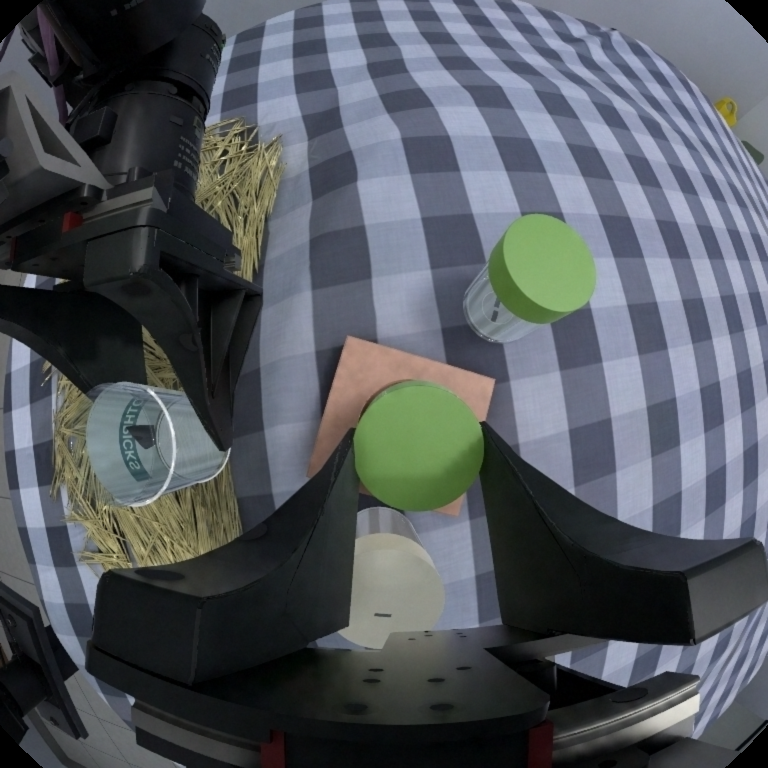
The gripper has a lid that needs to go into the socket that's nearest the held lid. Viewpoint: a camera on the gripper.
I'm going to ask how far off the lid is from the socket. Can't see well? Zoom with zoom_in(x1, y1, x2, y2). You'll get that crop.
zoom_in(320, 320, 550, 550)
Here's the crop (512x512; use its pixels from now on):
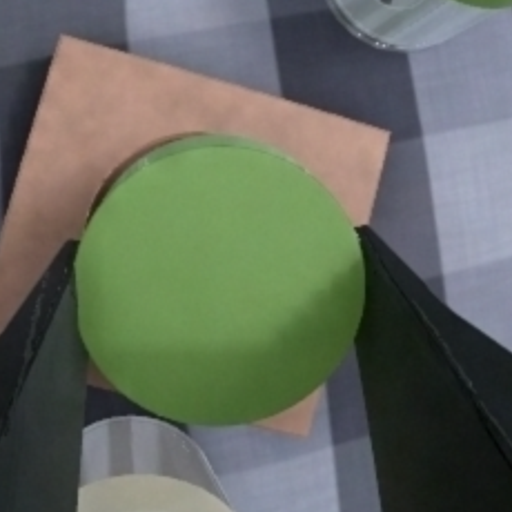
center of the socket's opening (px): (196, 245)
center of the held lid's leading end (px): (215, 262)
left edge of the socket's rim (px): (82, 245)
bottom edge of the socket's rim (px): (196, 357)
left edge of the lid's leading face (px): (87, 259)
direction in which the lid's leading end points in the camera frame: [0.06, -0.10, 0.99]
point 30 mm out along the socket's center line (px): (213, 249)
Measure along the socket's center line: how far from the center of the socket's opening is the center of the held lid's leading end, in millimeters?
Unclear when looking along the axis: about 30 to 49 mm. A side view would help.
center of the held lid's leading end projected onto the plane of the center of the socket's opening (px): (195, 254)
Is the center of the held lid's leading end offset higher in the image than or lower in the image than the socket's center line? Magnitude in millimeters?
2 mm lower
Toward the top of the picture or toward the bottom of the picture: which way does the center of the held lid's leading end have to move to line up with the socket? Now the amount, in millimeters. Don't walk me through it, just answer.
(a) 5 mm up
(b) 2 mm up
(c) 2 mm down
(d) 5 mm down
b
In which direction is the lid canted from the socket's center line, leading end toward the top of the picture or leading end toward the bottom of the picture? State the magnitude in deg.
11° up
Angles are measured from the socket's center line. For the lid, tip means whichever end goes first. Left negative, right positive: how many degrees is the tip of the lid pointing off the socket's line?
6°
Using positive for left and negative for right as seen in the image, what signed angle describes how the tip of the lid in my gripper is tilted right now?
-6°
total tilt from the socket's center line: 13°
